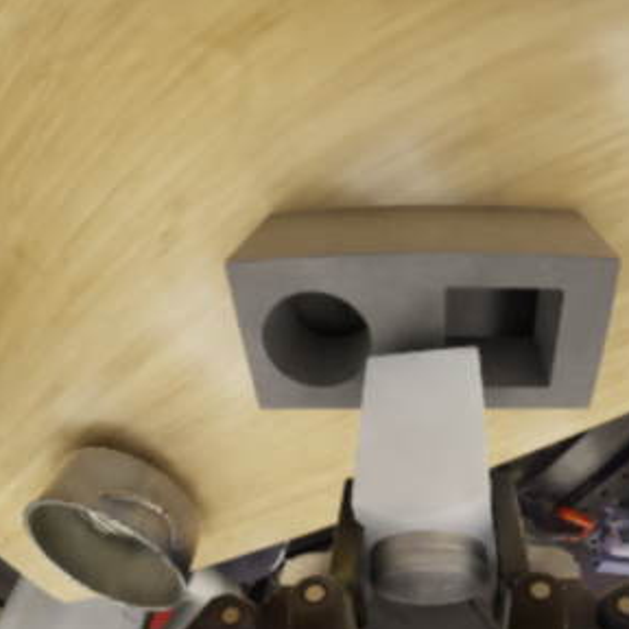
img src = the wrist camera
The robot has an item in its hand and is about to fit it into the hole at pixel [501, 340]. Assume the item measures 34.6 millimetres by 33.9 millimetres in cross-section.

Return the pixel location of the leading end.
[429, 388]

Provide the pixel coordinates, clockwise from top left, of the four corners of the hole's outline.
[444, 287], [564, 289], [549, 387], [443, 387]

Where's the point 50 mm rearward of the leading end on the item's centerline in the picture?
[429, 529]

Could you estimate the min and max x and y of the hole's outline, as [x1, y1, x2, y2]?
[443, 287, 564, 387]

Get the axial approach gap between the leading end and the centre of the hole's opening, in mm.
9 mm

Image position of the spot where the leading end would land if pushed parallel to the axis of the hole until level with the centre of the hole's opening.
[429, 372]

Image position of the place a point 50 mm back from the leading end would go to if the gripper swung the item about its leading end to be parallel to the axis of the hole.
[428, 508]

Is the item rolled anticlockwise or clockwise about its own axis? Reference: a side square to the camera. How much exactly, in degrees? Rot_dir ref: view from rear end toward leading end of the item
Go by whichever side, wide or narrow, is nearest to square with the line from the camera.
Anticlockwise, 8°

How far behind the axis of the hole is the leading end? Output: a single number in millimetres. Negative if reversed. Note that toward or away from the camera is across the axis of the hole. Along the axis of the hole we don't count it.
10

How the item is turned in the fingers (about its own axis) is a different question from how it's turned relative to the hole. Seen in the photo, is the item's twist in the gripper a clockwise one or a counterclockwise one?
It's a counterclockwise twist.

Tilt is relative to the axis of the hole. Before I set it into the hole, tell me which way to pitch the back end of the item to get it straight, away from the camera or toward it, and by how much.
Toward the camera by 11°

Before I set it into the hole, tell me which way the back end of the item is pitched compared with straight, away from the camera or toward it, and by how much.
Away from the camera by 11°

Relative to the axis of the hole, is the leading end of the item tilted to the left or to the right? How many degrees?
Right, 1°

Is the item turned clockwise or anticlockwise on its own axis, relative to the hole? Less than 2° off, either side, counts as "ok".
Anticlockwise

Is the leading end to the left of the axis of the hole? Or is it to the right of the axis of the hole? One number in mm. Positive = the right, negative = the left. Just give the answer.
-25

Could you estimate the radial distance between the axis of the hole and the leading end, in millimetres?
27 mm
